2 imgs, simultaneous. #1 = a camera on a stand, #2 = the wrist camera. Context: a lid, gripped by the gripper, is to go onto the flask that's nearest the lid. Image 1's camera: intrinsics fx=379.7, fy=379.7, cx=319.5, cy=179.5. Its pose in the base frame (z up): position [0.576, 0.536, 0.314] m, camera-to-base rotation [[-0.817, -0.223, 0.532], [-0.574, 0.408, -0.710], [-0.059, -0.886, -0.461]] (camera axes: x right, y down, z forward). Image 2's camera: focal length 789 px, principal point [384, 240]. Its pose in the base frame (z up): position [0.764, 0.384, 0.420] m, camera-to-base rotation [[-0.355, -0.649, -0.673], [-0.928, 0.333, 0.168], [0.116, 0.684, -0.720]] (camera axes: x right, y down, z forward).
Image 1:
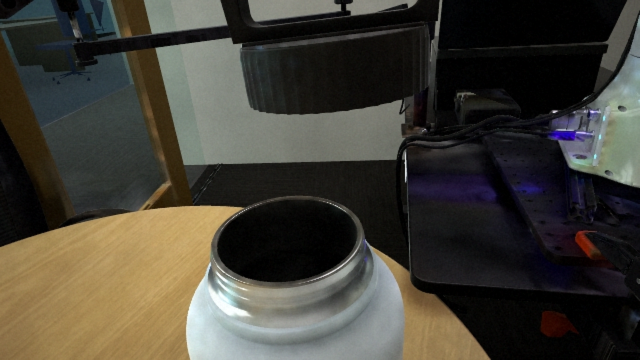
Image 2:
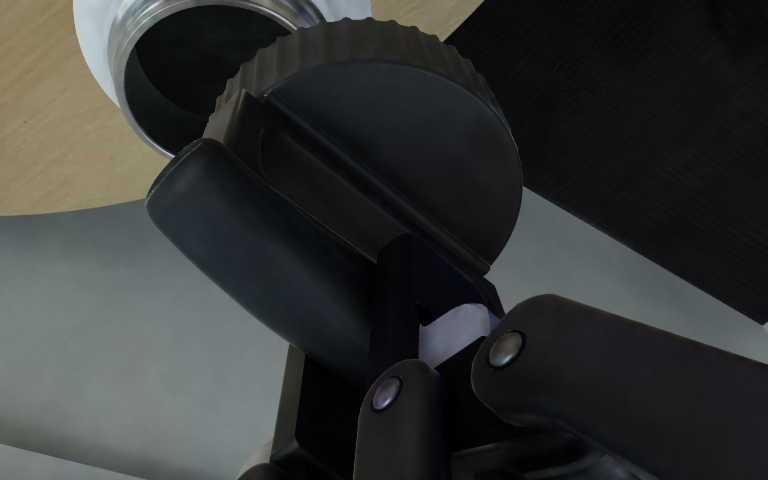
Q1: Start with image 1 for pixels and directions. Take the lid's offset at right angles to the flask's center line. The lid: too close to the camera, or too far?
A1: Too far
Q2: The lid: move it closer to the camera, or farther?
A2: Closer
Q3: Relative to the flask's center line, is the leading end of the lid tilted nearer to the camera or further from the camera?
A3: Nearer
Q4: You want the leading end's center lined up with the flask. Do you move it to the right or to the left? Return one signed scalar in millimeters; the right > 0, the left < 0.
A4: -22.8
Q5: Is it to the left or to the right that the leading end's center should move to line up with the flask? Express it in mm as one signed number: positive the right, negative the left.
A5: -22.8
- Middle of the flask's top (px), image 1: [288, 232]
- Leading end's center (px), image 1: [337, 91]
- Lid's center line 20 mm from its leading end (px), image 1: [331, 37]
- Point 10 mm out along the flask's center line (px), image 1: [285, 210]
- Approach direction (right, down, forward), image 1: [0.06, 0.89, 0.46]
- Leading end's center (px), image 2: [356, 158]
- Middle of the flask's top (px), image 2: [224, 94]
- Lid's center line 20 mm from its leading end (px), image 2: [363, 208]
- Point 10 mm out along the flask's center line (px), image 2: [223, 115]
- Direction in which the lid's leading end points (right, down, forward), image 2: [-0.10, -0.61, 0.78]
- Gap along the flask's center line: 46.0 mm
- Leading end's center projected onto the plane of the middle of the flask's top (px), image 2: [341, 55]
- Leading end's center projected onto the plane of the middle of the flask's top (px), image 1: [341, 195]
